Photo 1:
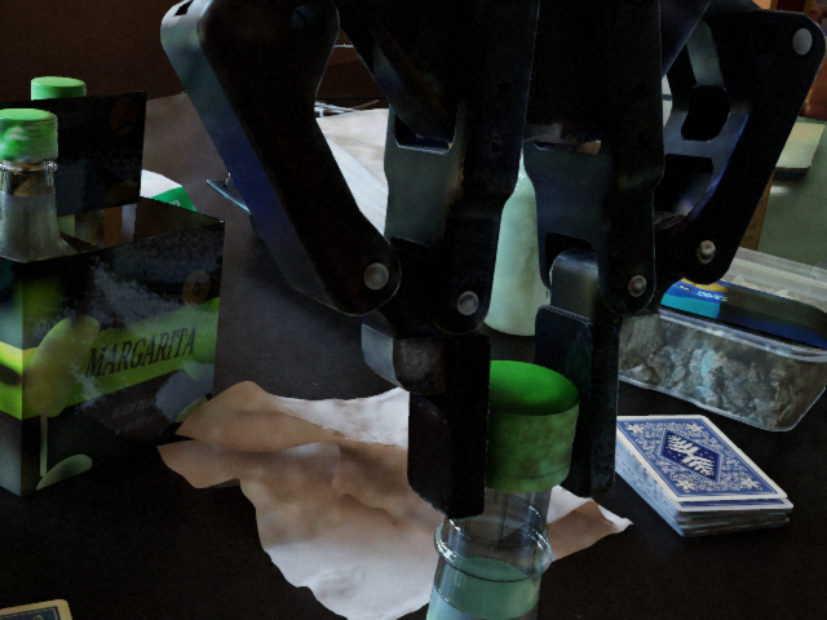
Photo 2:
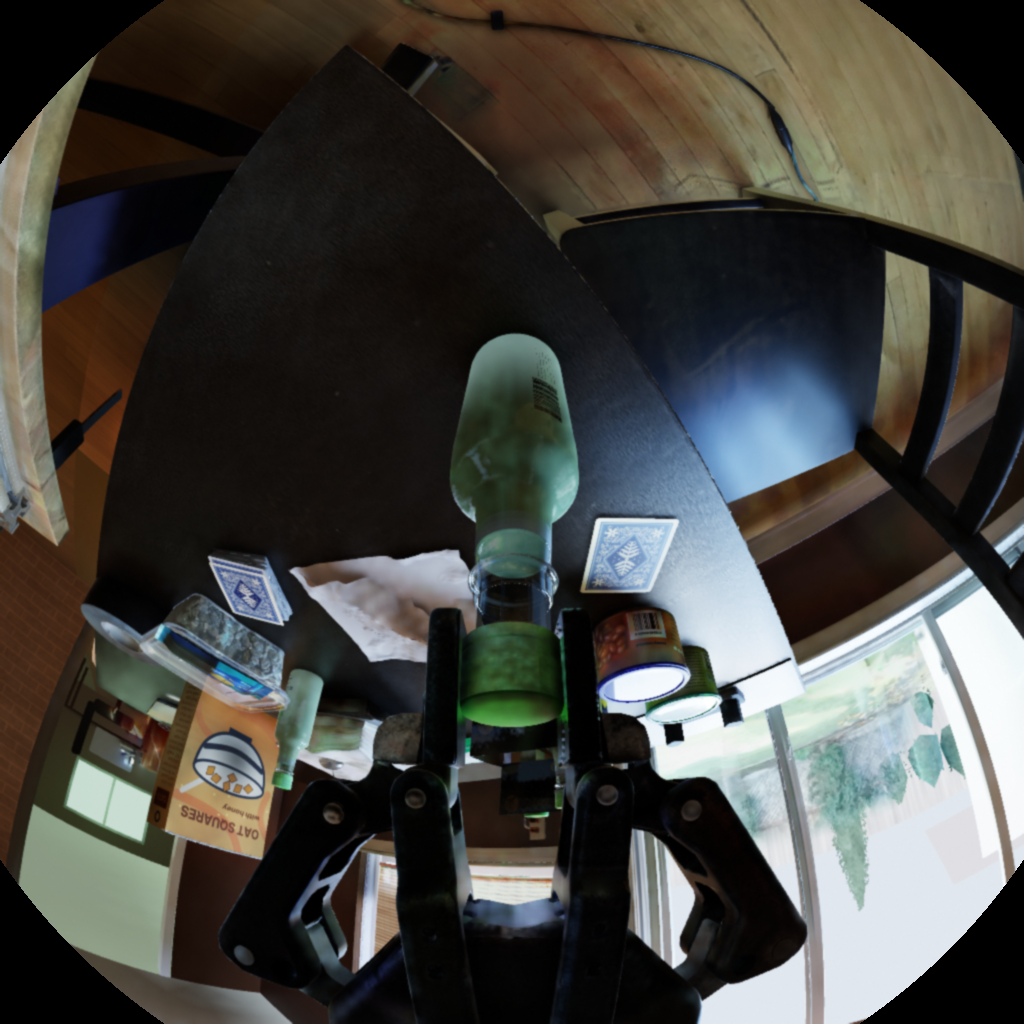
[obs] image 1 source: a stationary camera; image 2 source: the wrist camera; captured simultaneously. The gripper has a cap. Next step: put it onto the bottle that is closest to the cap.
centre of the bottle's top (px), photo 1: (505, 470)
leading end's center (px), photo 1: (507, 461)
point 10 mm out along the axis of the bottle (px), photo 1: (512, 428)
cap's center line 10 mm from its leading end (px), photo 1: (513, 418)
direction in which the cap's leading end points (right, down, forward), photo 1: [-0.10, 0.93, 0.36]
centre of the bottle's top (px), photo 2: (512, 639)
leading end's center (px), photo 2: (511, 647)
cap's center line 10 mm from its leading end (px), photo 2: (511, 682)
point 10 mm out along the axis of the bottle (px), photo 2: (511, 674)
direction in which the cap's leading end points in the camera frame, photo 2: [0.00, -0.68, 0.73]
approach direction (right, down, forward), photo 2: [0.01, -0.68, 0.73]
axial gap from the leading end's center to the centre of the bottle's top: 2.2 mm
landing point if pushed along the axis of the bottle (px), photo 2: (511, 639)
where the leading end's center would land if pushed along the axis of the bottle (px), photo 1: (506, 470)
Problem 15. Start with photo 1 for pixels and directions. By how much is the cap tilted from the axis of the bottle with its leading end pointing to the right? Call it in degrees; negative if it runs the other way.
0.7
